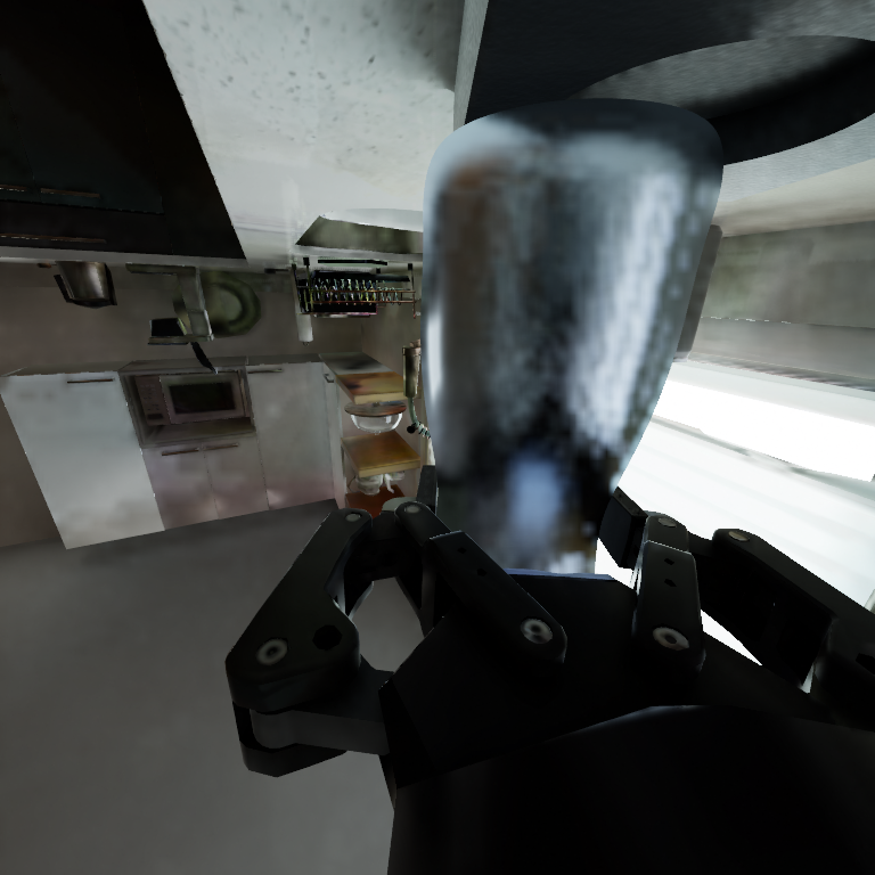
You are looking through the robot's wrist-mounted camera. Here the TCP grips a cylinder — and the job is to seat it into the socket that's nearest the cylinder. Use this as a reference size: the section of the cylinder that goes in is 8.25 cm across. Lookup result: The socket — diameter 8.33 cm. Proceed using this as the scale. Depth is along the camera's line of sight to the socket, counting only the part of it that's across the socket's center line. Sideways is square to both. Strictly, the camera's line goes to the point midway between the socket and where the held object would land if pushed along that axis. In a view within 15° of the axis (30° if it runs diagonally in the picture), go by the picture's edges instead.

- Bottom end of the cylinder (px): (564, 152)
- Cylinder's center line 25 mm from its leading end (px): (551, 248)
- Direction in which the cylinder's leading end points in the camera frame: [0.03, -0.92, -0.39]
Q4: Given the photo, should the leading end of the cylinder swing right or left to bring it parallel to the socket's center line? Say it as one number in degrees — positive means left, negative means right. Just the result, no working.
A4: 1
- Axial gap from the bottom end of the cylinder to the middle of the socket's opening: 0.005 m
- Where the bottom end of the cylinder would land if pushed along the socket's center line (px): (566, 131)
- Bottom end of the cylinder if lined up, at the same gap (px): (677, 153)
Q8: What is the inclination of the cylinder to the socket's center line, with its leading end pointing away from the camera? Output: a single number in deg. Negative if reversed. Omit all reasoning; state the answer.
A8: -1
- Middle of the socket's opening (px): (682, 131)
